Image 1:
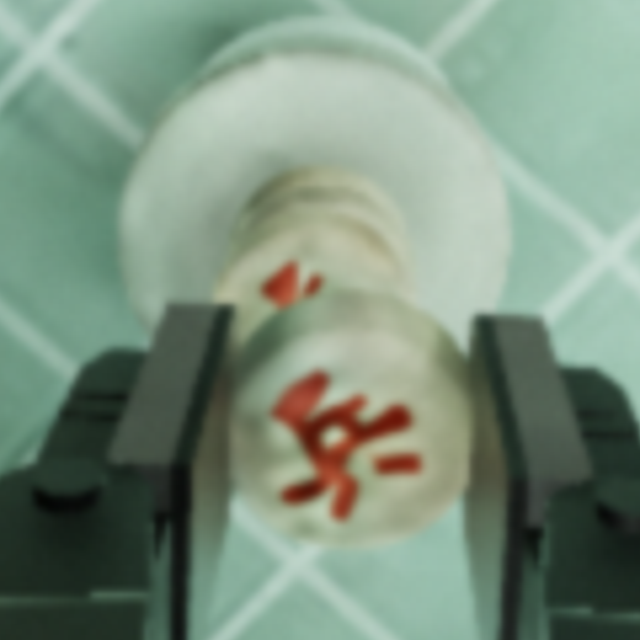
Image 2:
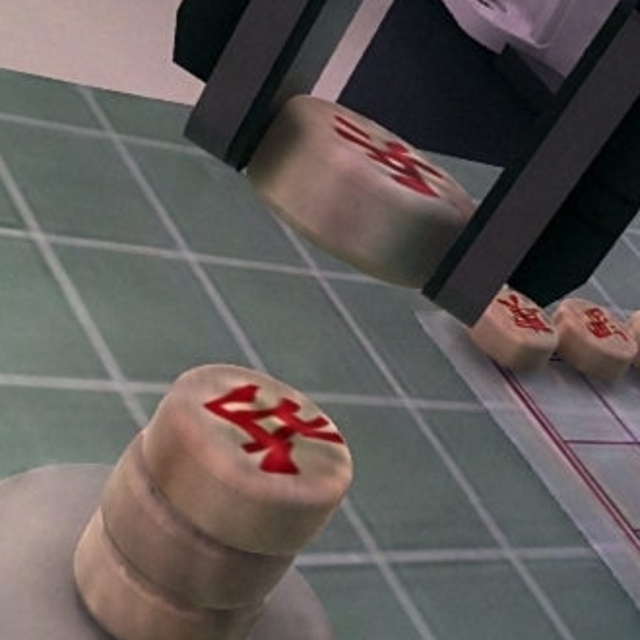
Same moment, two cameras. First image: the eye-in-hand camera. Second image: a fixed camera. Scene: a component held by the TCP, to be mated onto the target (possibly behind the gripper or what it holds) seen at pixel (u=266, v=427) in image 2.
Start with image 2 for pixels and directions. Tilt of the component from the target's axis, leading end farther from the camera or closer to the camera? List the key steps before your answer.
If it were straight, the component would be seen about 65° from end-on
It's seen about 75° from end-on
Its tail end leans 75 - 65 = 10° farther from the camera, so its leading end points closer to the camera
Answer: Closer

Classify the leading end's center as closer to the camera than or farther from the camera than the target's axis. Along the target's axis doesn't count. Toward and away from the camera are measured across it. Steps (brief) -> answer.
Image 2: leading end at [338, 228], target at [266, 427]
Image 1: leading end at [351, 391], target at [312, 328]
Let g be the gap along the axis, d the offset away from image 2's camera, and s the offset to the right in image 2
s ≈ -4.9 mm
In image 2 it looks 22.9 mm out along the axis: 0.85 g + 0.53 d + 0.01 s = 22.9
In image 1 it looks 6.1 mm out along the axis: 0.36 g + 0.93 d + 0.09 s = 6.1
Solving: g = 29.8 mm, d = -4.5 mm
Answer: Closer

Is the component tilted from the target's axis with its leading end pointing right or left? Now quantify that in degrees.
Left, 1°
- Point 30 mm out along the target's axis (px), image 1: [304, 436]
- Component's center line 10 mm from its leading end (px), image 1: [349, 449]
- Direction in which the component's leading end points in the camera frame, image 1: [-0.01, -0.35, 0.94]
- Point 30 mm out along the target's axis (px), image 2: [385, 236]
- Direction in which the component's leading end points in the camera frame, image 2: [-0.53, 0.79, 0.30]
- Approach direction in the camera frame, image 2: [-0.49, 0.75, 0.45]
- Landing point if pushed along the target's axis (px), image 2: [220, 424]
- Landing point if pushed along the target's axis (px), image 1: [351, 290]

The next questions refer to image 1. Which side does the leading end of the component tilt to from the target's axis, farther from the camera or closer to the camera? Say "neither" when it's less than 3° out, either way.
Closer
